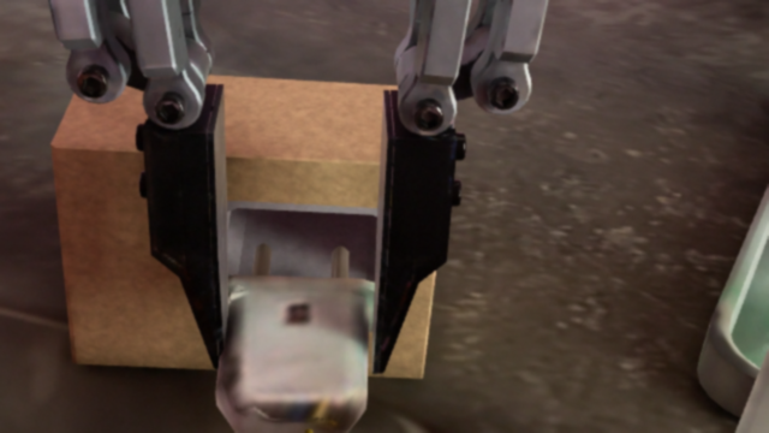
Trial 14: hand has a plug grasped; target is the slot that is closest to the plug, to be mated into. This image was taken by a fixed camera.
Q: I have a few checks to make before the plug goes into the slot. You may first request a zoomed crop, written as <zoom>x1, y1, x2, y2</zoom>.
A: <zoom>190, 130, 490, 430</zoom>
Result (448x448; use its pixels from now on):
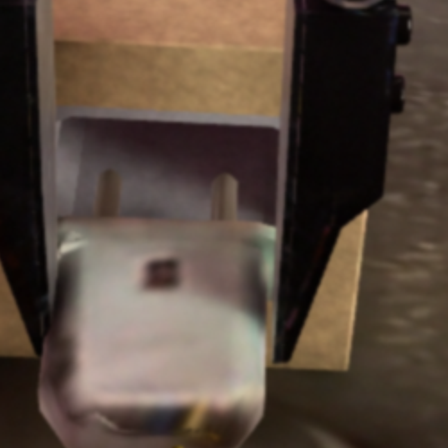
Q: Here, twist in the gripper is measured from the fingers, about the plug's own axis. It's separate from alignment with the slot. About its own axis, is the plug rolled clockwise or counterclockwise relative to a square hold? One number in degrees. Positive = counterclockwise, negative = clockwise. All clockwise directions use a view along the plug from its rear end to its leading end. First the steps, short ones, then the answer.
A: Across its leading end, its midline runs from [98, 173] to [236, 178]
Square in the fingers, that would run from [98, 173] to [236, 178]
So it's rolled about 0°
Final answer: 0
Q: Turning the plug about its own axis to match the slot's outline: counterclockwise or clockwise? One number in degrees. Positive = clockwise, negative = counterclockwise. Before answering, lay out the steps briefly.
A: Across its leading end, its midline runs from [98, 173] to [236, 178]
Matched to the slot, that would run from [98, 172] to [236, 179]
So it's rolled about 1° counterclockwise
Final answer: 1
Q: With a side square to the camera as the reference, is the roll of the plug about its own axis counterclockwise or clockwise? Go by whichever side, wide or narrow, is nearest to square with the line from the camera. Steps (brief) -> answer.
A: Across its leading end, its midline runs from [98, 173] to [236, 178]
Square to the camera, that would run from [98, 171] to [236, 180]
So it's rolled about 3° counterclockwise
Final answer: counterclockwise
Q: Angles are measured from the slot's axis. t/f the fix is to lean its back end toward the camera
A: true
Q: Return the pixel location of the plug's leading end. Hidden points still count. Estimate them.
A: [167, 175]
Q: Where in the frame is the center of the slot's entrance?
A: [169, 174]
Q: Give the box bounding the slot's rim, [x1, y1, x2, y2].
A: [34, 117, 305, 228]
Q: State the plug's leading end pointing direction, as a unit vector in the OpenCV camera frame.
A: [-0.01, -0.66, 0.75]
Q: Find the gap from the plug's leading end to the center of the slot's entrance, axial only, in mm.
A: 1.2 mm
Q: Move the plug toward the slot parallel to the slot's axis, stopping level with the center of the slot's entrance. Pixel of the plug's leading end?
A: [168, 171]
